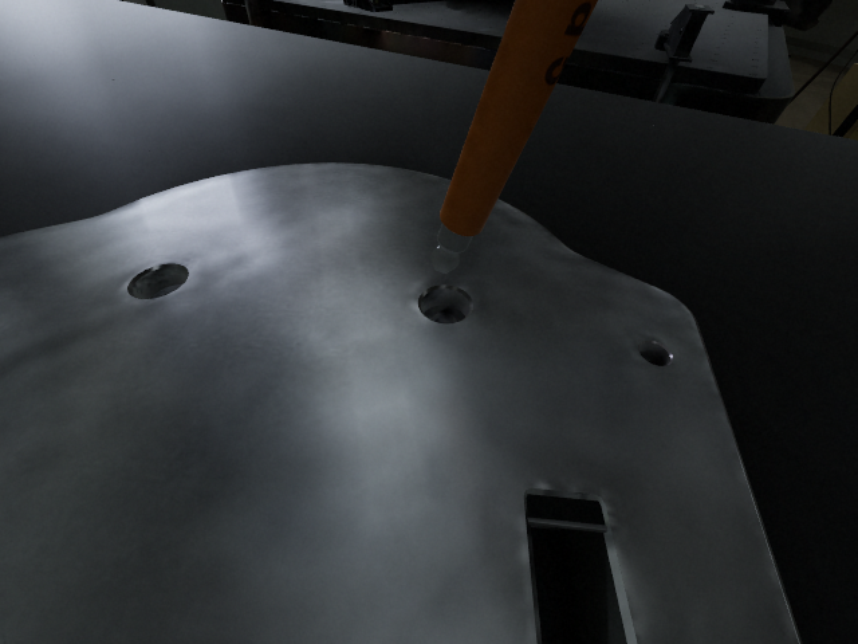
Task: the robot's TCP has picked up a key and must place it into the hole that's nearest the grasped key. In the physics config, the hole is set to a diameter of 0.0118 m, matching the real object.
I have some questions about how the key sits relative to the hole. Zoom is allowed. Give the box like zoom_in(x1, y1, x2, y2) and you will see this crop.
zoom_in(260, 140, 590, 470)
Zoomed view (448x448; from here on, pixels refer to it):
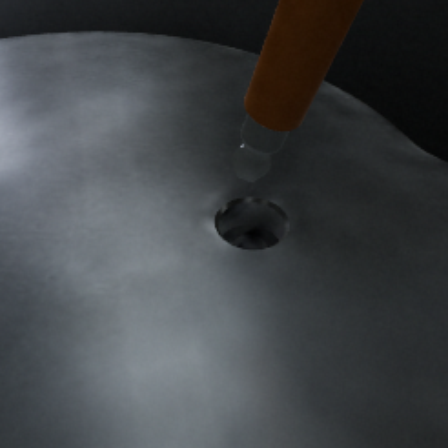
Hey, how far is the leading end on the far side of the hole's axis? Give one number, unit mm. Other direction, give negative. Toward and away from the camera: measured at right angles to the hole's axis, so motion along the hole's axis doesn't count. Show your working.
Leading end at (247, 171), hole at (252, 222)
Gap along the axis ≈ 15.7 mm
Pushed straight in, it lands at (242, 245)
Its miss has a component of 23.4 px to the near side
Scale that way ≈ 4.21 px/mm
Offset = 23.4 / 4.21 = 5.6 mm
Answer: -5.6
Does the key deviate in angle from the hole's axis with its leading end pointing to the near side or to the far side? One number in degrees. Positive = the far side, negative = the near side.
7
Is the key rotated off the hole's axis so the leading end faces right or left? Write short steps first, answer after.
Leading end at (247, 171)
10 mm back along its center line: (269, 118)
If it were straight, that would be at (251, 109)
The difference has a component of 19.0 px right
At about 7.9 px/mm, that's 19.0 / 7.9 = 2.4 mm
Its upper end leans asin(2.4 / 10) = 14° that way, so its leading end points left
Answer: Left
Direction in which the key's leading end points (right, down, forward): [-0.26, 0.54, 0.81]
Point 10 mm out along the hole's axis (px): (255, 178)
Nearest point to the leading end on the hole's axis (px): (258, 148)
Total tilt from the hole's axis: 16°
